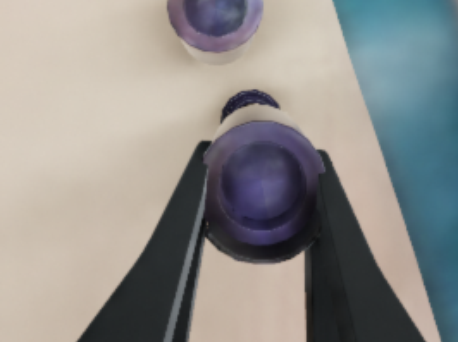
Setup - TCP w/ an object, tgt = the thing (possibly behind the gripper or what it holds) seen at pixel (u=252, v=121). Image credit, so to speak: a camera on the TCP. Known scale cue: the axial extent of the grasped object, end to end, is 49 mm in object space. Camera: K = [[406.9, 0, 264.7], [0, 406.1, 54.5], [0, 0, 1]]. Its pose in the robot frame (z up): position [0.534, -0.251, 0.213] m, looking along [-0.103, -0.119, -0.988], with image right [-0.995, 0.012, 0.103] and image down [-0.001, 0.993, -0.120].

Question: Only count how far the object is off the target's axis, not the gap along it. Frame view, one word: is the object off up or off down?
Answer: down
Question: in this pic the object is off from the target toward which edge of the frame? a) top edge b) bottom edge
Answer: b
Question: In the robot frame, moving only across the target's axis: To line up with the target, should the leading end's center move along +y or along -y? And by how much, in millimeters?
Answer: 8.4 mm -y
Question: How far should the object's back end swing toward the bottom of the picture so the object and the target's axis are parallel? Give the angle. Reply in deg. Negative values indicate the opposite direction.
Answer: -4.9
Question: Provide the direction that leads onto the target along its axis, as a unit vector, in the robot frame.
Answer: [0.00, 0.00, -1.00]
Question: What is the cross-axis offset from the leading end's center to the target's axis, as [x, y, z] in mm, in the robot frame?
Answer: [0.4, -8.4, 0.0]
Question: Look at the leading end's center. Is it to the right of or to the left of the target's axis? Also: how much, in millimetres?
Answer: 0.5 mm right
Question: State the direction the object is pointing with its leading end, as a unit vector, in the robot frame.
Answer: [-0.07, -0.08, -0.99]
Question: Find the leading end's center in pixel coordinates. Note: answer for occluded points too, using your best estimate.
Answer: (258, 149)
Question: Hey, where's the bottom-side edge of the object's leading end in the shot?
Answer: (258, 195)
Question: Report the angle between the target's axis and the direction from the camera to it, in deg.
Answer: 4.8
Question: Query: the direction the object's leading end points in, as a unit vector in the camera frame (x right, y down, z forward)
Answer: [-0.04, 0.03, 1.00]
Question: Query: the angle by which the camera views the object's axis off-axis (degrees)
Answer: 11.2
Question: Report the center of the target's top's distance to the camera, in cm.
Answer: 15.9 cm
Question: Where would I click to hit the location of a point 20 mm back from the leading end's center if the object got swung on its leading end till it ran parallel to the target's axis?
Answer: (264, 157)
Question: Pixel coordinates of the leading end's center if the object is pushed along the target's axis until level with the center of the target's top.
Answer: (253, 143)
